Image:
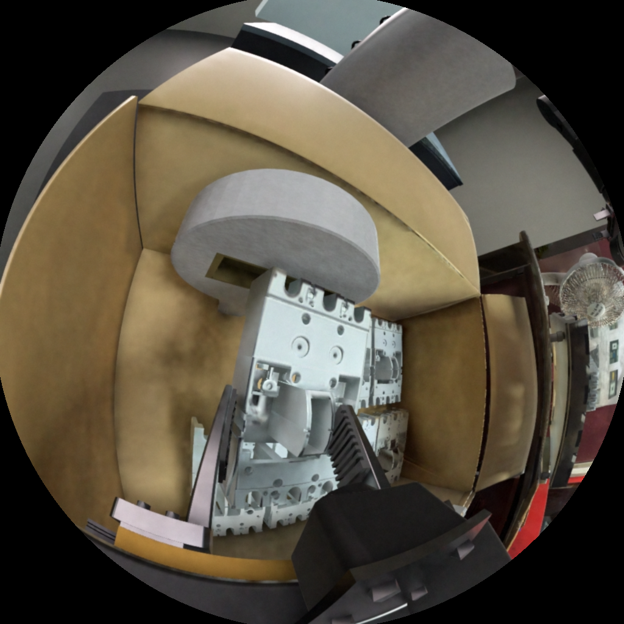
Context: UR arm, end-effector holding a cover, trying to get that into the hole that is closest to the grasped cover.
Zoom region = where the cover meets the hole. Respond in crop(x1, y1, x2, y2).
crop(180, 180, 510, 510)
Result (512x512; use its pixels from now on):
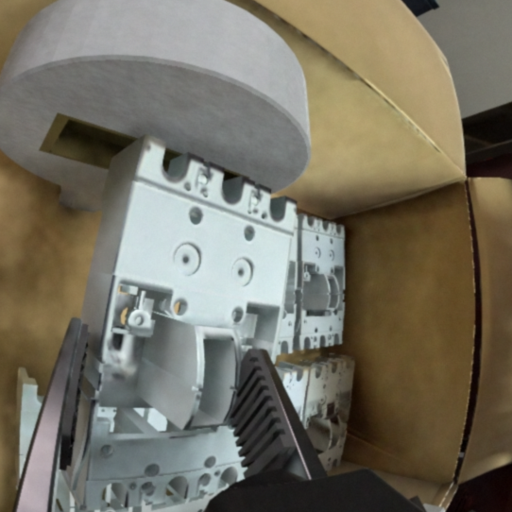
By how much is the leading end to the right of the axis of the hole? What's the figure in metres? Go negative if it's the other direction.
0.0274
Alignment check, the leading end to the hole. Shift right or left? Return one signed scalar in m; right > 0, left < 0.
-0.0274
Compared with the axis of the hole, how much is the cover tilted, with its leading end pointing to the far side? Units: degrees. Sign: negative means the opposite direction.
-1.4
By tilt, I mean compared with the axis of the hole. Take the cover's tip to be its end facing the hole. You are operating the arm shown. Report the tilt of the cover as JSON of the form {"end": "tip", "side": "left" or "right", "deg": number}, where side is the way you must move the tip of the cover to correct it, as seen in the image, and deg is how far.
{"end": "tip", "side": "left", "deg": 5.8}
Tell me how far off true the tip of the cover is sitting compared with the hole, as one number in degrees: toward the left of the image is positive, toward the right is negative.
-5.8°
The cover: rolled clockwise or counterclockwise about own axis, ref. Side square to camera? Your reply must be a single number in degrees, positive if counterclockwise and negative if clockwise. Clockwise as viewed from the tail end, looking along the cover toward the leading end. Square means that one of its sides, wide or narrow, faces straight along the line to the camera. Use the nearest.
-32.5
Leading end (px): [208, 179]
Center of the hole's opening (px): [144, 162]
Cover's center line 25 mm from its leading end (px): [197, 238]
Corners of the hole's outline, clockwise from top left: [68, 119], [239, 176], [195, 192], [49, 151]
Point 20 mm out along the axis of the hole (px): [138, 208]
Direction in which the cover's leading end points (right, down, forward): [0.17, -0.95, 0.26]
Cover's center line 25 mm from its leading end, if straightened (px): [204, 239]
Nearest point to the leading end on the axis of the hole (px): [142, 174]
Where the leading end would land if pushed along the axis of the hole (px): [209, 167]
